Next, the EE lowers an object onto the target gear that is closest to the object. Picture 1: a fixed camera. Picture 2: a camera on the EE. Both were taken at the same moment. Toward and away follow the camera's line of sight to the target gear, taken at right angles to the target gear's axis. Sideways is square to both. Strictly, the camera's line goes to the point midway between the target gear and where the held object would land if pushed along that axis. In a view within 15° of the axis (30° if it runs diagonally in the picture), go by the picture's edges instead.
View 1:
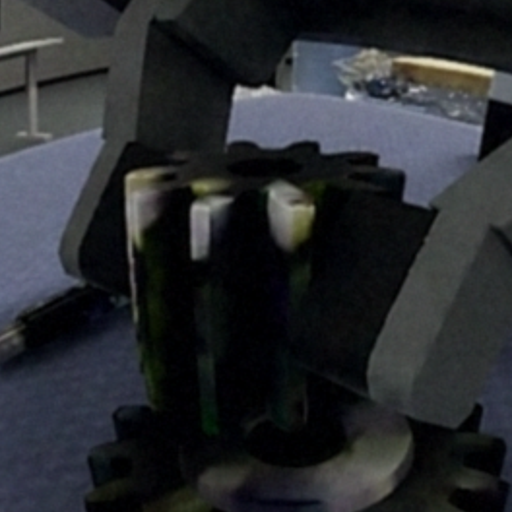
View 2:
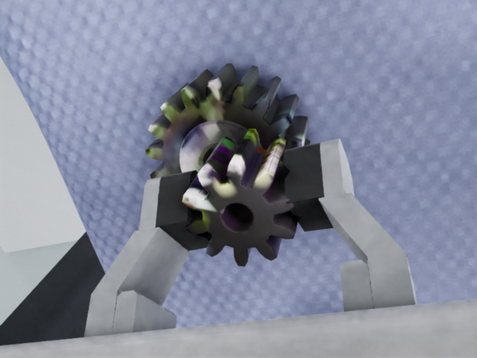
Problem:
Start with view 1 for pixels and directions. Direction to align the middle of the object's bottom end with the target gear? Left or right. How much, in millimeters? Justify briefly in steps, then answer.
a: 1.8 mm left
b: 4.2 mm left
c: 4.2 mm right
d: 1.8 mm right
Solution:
Leading end at [260, 365], target gear at [296, 428]
Gap along the axis ≈ 2.5 mm
Pushed straight on, it lands at [260, 383]
Its miss has a component of 34.9 px left
Scale that way ≈ 8.29 px/mm
Offset = 34.9 / 8.29 = 4.2 mm
Answer: c
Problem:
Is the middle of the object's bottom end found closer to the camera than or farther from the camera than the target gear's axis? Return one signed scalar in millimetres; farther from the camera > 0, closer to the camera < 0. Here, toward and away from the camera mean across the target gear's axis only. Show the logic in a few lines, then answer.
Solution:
View 1: leading end at [260, 365], target gear at [296, 428]
View 2: leading end at [255, 176], target gear at [221, 165]
Let g be the gap along the axis, d the offset away from view 1's camera, and s the offset to the right in view 1
s ≈ -4.2 mm
In view 1 it looks 7.9 mm out along the axis: 0.82 g + 0.58 d + 0.02 s = 7.9
In view 2 it looks 10.4 mm across the axis (right is positive): 1.0 d - 0.03 s = 10.4
Solving: g = 2.5 mm, d = 10.3 mm
Answer: 10.3
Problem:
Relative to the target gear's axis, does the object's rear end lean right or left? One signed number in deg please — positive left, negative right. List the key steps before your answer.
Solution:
Leading end at [260, 365]
20 mm back along its center line: [263, 210]
If it were straight, that would be at [262, 209]
The difference has a component of 0.4 px right
At about 9.17 px/mm, that's 0.4 / 9.17 = 0.0 mm
Its rear end leans asin(0.0 / 20) = 0° that way
Answer: 0
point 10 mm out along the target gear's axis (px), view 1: [297, 351]
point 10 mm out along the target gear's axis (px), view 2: [213, 179]
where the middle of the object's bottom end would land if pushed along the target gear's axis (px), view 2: [256, 172]
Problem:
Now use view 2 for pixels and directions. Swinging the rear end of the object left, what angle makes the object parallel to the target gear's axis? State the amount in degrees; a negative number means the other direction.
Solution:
-1
